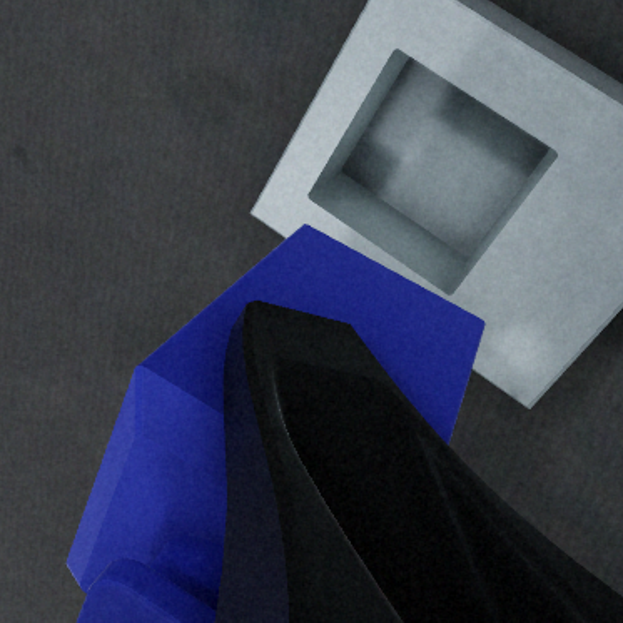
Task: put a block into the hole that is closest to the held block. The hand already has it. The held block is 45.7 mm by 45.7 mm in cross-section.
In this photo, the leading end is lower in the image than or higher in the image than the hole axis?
Lower
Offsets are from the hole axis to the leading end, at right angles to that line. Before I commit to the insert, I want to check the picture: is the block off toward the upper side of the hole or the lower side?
It's off toward the lower side in the picture.
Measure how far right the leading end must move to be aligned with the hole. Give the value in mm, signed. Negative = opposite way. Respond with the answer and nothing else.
8
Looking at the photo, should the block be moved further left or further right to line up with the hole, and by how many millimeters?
Further right, 8 mm
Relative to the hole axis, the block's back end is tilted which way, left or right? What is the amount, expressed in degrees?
0 degrees
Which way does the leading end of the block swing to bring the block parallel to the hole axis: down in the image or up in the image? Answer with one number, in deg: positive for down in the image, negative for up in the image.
0
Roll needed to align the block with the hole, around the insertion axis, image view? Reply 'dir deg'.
cw 7
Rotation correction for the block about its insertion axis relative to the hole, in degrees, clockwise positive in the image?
+7
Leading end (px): (355, 345)
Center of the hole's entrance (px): (424, 177)
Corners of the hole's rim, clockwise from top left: (395, 46), (560, 153), (450, 297), (306, 197)
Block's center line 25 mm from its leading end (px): (319, 400)
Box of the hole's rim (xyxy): [306, 46, 560, 297]
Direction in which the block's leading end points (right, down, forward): [0.34, -0.30, 0.89]
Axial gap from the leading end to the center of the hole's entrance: 35 mm
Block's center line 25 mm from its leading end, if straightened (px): (319, 401)
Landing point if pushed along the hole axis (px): (391, 288)
